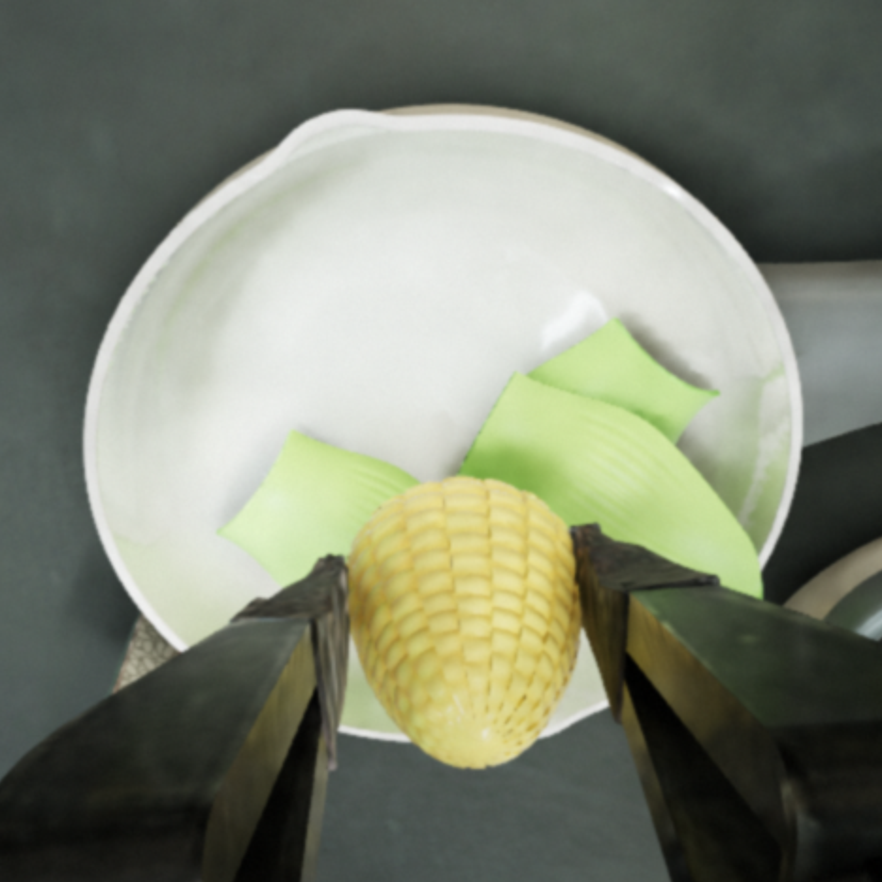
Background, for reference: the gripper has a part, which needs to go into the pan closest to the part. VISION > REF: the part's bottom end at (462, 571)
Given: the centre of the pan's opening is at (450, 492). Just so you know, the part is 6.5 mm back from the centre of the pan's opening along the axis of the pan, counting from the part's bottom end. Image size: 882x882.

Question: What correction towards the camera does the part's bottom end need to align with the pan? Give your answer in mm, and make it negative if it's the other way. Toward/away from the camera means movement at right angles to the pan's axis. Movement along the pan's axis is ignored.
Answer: 11.5
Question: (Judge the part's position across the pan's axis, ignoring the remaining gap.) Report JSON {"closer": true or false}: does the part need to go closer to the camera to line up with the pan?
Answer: {"closer": true}
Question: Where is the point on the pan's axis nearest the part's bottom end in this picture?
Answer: (452, 514)
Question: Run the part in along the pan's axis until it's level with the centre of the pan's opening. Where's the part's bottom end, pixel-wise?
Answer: (460, 548)
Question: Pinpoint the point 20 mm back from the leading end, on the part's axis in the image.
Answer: (470, 653)
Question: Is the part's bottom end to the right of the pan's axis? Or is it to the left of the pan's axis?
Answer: Right
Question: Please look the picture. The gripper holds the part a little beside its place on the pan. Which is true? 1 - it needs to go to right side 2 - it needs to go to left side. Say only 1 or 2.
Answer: 2
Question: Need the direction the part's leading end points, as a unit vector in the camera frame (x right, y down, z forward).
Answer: [-0.07, -0.54, 0.84]
